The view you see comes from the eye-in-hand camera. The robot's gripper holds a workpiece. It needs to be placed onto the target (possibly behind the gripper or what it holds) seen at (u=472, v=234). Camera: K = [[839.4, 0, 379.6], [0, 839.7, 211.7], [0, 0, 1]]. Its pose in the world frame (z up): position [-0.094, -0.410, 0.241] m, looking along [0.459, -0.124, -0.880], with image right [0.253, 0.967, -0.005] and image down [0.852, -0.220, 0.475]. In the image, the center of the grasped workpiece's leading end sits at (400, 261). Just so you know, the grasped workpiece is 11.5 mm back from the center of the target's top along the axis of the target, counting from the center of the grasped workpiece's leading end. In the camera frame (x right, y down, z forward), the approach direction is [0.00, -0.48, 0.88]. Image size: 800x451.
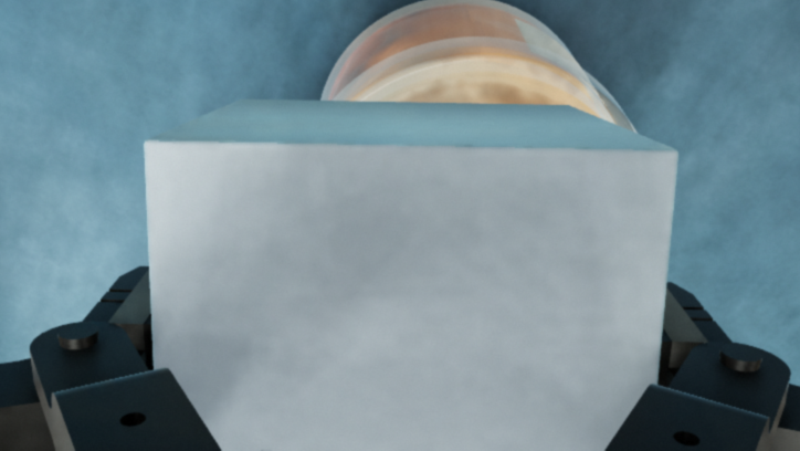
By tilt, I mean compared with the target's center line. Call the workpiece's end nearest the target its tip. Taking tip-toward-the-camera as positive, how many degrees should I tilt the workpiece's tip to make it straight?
16 degrees
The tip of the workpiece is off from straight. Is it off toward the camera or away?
away
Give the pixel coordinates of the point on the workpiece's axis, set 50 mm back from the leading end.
(403, 343)
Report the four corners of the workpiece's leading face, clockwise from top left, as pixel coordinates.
(239, 98), (570, 104), (551, 412), (244, 405)
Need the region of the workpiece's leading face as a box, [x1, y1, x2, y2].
[239, 98, 570, 412]
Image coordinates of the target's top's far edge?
(485, 379)
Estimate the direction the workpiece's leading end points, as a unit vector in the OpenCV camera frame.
[0.02, -0.21, 0.98]
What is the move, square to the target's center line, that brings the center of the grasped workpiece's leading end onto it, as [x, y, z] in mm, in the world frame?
[4.0, 16.4, 0.0]
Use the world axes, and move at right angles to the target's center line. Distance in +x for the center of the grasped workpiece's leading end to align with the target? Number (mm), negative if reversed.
4.0
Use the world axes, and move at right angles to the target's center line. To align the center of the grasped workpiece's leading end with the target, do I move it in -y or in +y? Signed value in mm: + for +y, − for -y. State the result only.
16.4
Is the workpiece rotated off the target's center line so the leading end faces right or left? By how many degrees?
left, 1°
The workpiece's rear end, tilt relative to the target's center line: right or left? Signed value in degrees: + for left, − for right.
-1
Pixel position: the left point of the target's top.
(289, 254)
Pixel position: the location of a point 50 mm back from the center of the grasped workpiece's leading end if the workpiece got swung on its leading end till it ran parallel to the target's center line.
(405, 418)
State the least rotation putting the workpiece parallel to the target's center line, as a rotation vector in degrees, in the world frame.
[3, 16, 0]
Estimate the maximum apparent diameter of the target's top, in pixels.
372 px
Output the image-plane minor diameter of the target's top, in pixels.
321 px
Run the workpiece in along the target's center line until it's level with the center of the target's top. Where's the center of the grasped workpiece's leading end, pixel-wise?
(400, 235)
